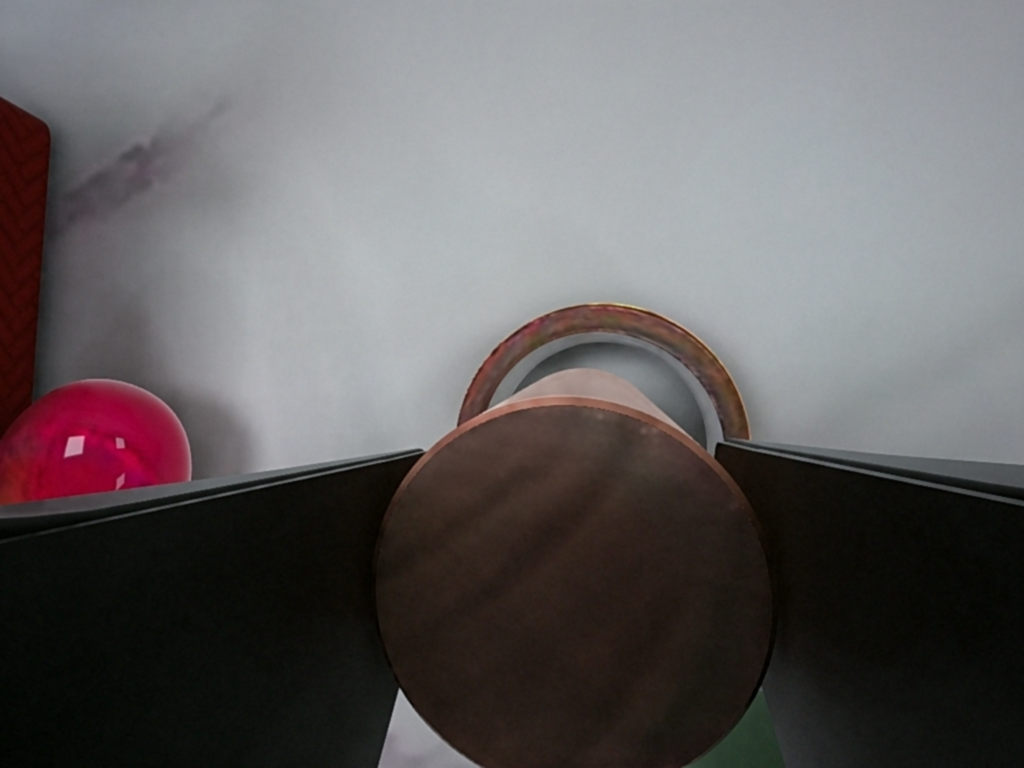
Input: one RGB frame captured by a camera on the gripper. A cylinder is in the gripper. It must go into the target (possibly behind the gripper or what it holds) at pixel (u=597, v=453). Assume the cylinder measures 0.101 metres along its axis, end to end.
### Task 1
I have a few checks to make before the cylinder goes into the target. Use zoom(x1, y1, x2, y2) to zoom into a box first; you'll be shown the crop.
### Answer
zoom(310, 130, 820, 640)
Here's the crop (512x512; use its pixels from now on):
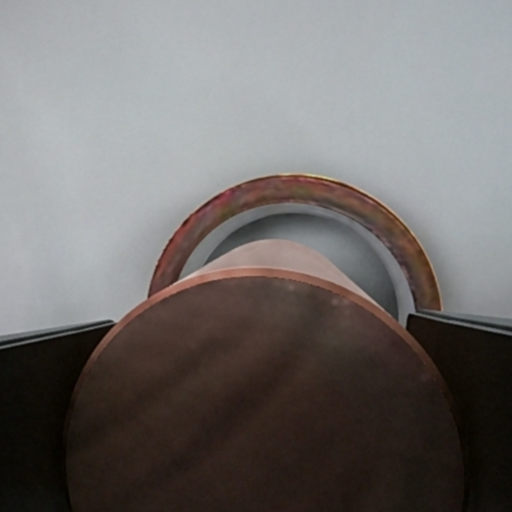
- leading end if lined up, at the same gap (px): (287, 335)
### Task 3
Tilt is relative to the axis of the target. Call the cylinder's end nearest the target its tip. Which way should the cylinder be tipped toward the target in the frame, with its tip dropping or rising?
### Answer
dropping
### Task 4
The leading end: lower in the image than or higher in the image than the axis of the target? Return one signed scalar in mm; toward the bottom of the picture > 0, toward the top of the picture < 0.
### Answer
-4
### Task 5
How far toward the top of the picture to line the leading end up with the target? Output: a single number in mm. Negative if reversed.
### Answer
-4
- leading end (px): (273, 319)
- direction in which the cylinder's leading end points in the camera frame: [0.14, -0.05, 0.99]
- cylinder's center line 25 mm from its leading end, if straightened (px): (269, 329)
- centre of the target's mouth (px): (289, 324)
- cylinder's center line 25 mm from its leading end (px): (270, 336)
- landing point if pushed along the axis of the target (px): (277, 310)
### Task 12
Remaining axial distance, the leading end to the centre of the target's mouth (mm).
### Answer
Unclear from nearly end-on: roughly 17 to 38 mm. A look from the side would help.
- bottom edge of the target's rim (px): (289, 447)
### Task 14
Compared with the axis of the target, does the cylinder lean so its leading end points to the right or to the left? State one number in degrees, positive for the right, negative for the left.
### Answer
-0.8
